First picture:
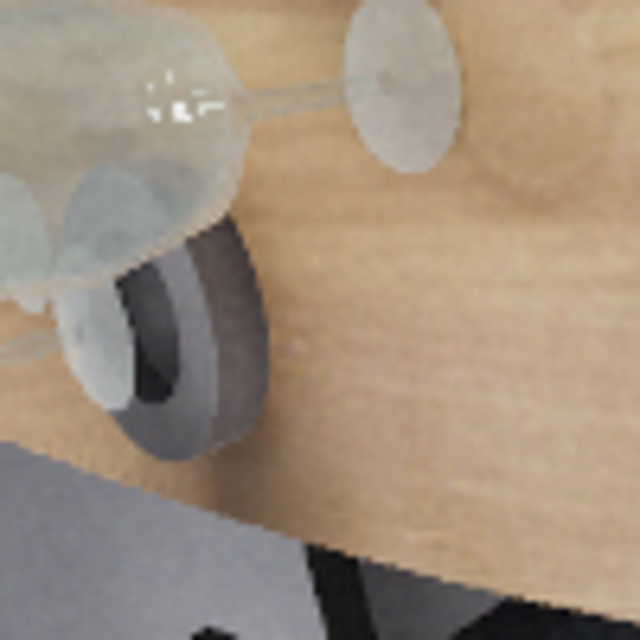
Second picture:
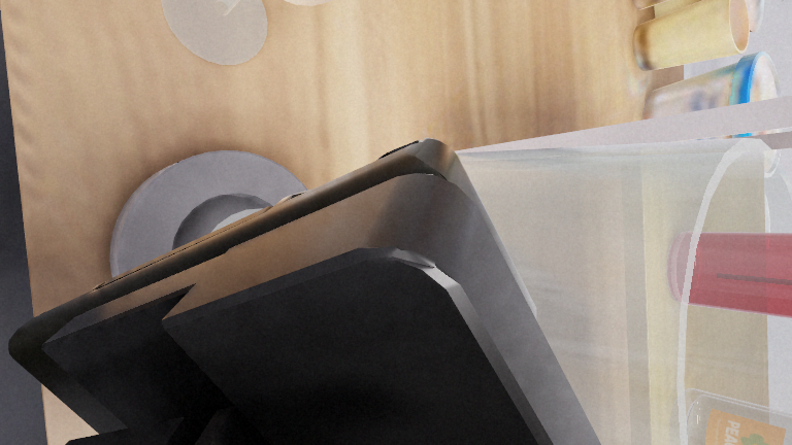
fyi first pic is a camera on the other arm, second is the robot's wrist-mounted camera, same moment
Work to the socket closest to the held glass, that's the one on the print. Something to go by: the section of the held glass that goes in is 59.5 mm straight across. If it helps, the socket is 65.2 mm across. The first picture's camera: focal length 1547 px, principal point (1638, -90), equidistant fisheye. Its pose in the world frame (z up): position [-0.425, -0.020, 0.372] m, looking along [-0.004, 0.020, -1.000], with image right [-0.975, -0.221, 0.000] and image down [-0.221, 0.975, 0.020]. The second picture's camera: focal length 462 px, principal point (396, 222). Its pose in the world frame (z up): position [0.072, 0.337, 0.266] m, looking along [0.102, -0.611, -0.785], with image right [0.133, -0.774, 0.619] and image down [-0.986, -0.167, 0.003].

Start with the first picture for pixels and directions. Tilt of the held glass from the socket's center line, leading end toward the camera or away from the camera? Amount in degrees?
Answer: toward, 1.3°

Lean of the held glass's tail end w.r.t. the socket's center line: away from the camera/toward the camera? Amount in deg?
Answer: away, 1.3°

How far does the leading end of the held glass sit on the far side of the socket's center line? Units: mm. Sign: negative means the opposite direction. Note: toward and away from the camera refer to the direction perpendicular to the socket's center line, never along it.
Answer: -6.4
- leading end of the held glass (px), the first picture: (92, 328)
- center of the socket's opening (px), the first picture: (132, 317)
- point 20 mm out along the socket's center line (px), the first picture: (93, 329)
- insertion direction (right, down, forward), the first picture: [0.00, -0.02, 1.00]
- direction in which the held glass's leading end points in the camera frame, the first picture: [0.02, -0.02, 1.00]
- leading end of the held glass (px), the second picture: (260, 268)
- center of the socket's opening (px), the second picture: (238, 254)
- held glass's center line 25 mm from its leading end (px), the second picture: (281, 272)
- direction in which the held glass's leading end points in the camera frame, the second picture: [-0.62, 0.02, 0.79]
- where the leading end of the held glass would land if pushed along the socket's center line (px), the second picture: (242, 265)
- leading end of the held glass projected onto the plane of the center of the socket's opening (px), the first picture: (139, 314)
